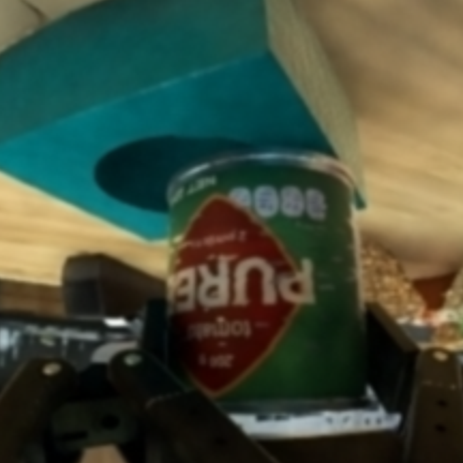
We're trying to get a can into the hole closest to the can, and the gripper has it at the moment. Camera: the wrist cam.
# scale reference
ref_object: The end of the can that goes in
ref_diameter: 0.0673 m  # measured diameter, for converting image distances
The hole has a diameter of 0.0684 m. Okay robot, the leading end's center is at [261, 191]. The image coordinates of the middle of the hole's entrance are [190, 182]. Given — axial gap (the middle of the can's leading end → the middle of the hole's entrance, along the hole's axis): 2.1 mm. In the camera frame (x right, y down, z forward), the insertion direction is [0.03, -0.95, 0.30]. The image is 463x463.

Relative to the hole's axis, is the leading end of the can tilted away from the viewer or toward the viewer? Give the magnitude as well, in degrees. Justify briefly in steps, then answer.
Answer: If it were straight, the can would be seen about 67° from end-on
It's seen about 66° from end-on
Its back end leans 67 - 66 = 1° toward the viewer, so its leading end points away from the viewer
Final answer: away, 1°
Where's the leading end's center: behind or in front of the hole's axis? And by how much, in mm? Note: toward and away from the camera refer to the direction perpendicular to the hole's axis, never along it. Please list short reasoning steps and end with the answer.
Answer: Leading end at [261, 191], hole at [190, 182]
Gap along the axis ≈ 2.1 mm
Pushed straight in, it lands at [261, 186]
Its miss has a component of 4.1 px away from the viewer
Scale that way ≈ 1.13 px/mm
Offset = 4.1 / 1.13 = 3.6 mm
Final answer: behind, 3.6 mm
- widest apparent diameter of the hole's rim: 194 px
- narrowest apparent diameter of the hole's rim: 80 px
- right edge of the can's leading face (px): [352, 191]
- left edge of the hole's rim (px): [96, 183]
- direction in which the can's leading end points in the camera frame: [0.03, -0.95, 0.32]
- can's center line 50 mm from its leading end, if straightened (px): [263, 332]
